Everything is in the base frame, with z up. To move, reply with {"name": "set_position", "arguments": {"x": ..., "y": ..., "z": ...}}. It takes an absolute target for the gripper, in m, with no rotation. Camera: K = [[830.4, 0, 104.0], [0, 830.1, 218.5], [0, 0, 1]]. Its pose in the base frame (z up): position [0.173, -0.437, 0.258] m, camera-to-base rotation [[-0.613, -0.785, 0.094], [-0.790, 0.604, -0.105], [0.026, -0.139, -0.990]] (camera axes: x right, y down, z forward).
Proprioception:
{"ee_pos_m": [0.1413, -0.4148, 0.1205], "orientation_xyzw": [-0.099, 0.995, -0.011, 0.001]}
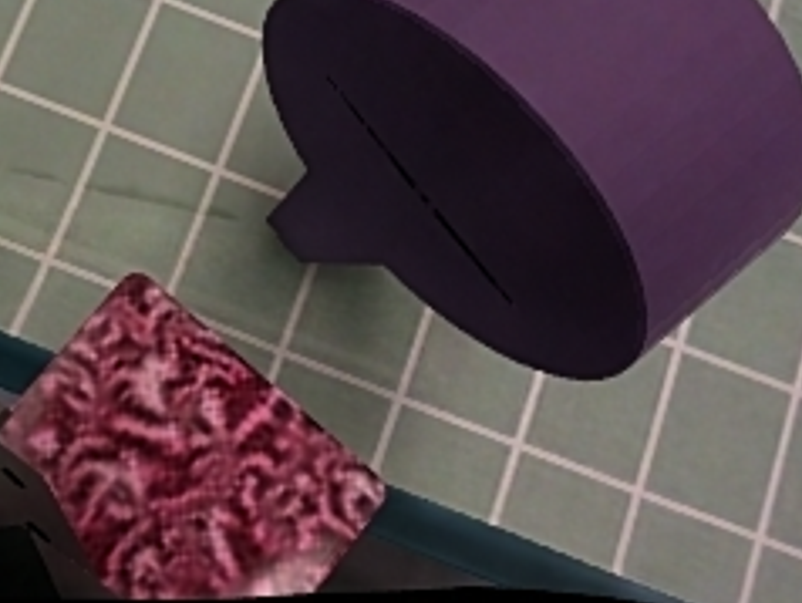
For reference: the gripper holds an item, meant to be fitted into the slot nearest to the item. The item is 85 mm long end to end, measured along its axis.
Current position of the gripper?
[0.1413, -0.4148, 0.1205]
